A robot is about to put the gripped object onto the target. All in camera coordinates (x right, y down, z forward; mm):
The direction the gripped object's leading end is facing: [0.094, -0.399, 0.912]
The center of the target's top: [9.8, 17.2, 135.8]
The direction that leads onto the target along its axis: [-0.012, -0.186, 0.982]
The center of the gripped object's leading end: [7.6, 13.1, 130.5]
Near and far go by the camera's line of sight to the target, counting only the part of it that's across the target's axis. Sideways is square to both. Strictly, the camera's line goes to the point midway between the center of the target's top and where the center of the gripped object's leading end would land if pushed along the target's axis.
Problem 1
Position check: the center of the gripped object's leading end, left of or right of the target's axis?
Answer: Left
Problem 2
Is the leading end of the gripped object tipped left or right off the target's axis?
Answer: Right
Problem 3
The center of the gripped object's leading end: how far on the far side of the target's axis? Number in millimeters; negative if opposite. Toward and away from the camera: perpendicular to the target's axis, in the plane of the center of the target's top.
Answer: -5.3
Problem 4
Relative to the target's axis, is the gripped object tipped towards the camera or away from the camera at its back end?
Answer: Away
